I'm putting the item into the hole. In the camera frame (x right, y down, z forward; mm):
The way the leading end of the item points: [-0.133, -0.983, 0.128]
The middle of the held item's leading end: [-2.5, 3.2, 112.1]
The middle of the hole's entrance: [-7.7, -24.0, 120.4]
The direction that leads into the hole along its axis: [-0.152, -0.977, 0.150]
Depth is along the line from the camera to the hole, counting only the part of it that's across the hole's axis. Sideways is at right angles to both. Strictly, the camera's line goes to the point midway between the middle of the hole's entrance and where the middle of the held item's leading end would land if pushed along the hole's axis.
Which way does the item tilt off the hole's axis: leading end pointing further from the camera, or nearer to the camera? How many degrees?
1° nearer

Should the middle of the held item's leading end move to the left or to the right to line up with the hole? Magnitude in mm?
0.9 mm left

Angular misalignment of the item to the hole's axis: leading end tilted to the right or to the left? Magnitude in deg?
1° right

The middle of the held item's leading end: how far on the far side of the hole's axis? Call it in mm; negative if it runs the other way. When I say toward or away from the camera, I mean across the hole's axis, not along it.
-4.1
